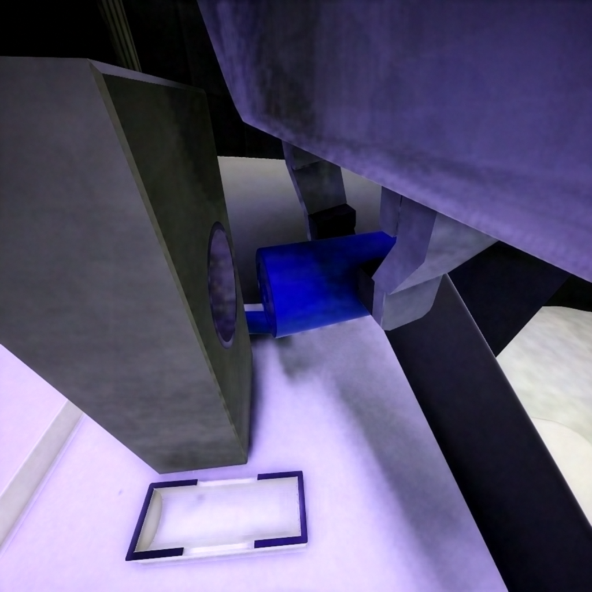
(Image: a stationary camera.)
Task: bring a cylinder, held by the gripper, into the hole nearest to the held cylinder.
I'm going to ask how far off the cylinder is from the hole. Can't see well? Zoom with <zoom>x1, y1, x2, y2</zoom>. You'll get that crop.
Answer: <zoom>180, 180, 400, 400</zoom>
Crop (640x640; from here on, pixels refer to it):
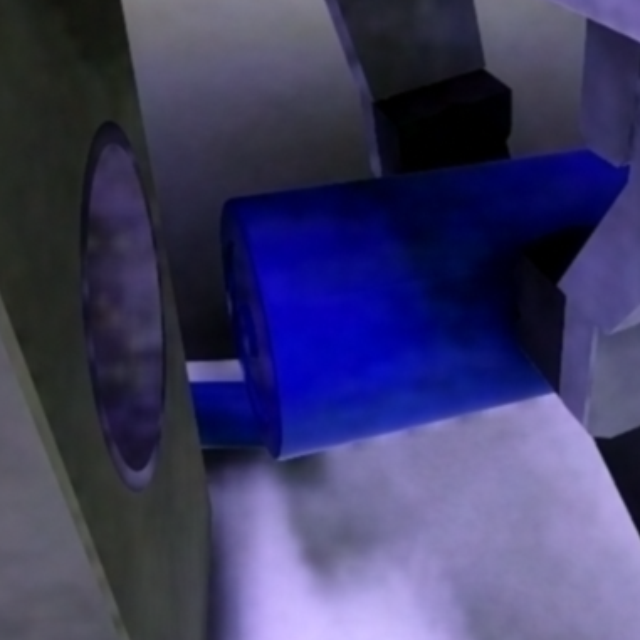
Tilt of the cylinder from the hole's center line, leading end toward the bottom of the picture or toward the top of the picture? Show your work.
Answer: Leading end at (243,333)
30 mm back along its center line: (457,292)
If it were straight, that would be at (474,319)
The difference has a component of 28.6 px toward the top of the picture
At about 7.44 px/mm, that's 28.6 / 7.44 = 3.8 mm
Its tail end leans asin(3.8 / 30) = 7° that way, so its leading end points toward the bottom of the picture
=> Down
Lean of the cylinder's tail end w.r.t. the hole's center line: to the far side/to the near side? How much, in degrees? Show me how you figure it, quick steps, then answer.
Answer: If it were straight, the cylinder would be seen about 87° from end-on
It's seen about 97° from end-on
Its tail end leans 97 - 87 = 10° to the far side, so its leading end points to the near side
=> 10° to the far side
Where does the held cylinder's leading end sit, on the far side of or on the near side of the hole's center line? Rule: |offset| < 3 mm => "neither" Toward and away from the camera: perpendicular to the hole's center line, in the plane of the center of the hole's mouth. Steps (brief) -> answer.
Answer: Leading end at (243,333), hole at (133,310)
Gap along the axis ≈ 11.6 mm
Pushed straight in, it lands at (150,338)
Its miss has a component of 15.5 px to the far side
Scale that way ≈ 1.69 px/mm
Offset = 15.5 / 1.69 = 9.2 mm
=> Far side
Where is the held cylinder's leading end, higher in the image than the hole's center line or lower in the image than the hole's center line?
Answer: Lower
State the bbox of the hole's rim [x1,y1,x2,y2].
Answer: [87, 143, 162, 470]
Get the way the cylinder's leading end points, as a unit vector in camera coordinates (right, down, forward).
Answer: [-0.95, 0.19, -0.25]
